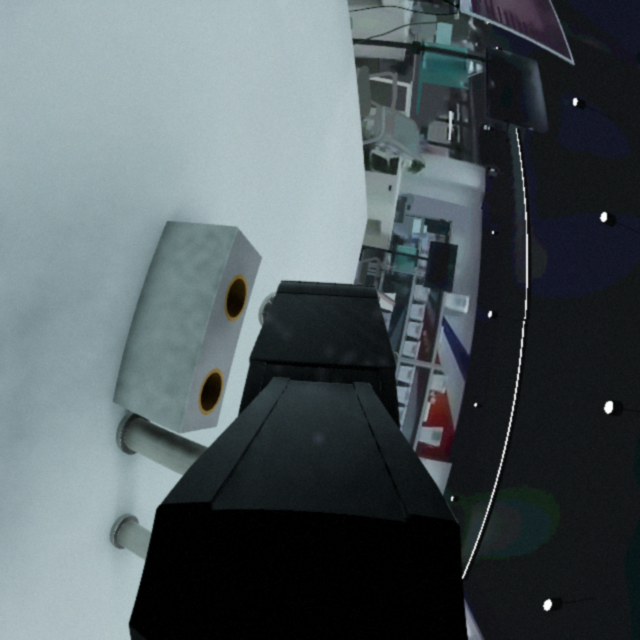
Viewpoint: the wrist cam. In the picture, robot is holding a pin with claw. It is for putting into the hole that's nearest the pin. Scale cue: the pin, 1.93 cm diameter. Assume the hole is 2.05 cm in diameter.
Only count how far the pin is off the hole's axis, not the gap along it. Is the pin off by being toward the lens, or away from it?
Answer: Toward the lens, 7.1 mm.
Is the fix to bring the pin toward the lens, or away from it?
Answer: Away from the lens, 7.1 mm.
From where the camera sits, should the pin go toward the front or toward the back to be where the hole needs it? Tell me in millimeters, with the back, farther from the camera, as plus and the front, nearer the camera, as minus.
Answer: +7.1 mm
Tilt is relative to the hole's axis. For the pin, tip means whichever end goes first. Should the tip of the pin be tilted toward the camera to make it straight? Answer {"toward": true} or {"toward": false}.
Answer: {"toward": true}
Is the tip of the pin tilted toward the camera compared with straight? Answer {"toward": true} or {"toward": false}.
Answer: {"toward": false}
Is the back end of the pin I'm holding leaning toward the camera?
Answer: Yes.
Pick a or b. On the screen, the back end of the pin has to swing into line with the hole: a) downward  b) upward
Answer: b
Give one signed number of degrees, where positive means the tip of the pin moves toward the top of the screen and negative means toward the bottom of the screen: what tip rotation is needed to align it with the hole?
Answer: -11
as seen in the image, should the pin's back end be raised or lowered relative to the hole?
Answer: it should be raised.
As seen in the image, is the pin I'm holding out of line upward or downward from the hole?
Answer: downward
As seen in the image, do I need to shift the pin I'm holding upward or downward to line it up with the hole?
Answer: upward
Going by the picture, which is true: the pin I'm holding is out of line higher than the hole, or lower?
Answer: lower
